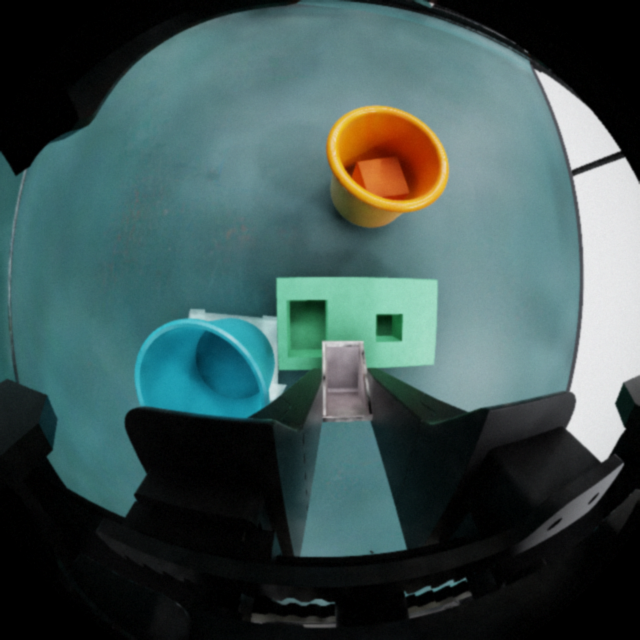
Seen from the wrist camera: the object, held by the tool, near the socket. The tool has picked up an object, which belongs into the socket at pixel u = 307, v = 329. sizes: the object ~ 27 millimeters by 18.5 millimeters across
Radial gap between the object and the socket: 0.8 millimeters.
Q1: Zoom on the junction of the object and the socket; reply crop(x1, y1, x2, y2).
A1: crop(260, 260, 440, 440)
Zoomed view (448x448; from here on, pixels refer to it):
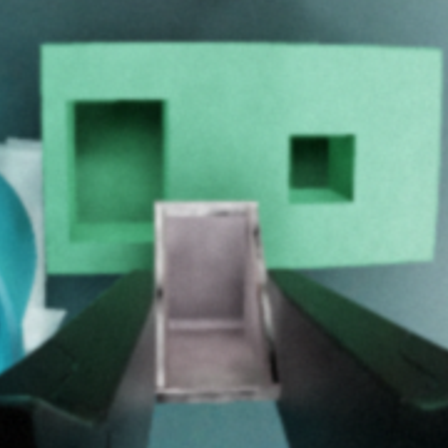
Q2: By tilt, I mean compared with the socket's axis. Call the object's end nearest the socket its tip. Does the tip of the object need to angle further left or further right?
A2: Further left
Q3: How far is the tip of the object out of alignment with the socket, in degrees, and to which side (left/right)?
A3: 2 degrees, right
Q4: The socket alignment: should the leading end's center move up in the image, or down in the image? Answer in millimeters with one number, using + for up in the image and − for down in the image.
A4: 17.1
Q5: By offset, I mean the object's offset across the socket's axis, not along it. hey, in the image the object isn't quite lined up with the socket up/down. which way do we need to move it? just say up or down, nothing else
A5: up
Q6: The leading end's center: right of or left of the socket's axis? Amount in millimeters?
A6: Right, 16.1 mm
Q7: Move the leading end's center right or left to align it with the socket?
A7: Left
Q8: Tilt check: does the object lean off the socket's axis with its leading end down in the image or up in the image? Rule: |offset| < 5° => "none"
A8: none
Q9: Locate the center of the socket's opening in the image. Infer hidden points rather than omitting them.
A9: (117, 172)
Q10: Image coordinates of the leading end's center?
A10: (204, 271)
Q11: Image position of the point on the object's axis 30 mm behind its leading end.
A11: (220, 318)
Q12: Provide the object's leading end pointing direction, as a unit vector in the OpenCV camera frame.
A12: [0.01, -0.04, 1.00]
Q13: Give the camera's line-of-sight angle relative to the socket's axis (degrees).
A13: 8°
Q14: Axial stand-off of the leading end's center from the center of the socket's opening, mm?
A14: Can't tell exactly when looking along the axis: roughly 8 to 21 mm. A side view would help.
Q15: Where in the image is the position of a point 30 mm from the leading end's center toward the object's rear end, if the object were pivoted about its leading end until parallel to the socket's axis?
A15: (228, 331)
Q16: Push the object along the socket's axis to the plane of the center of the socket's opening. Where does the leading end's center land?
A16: (198, 255)
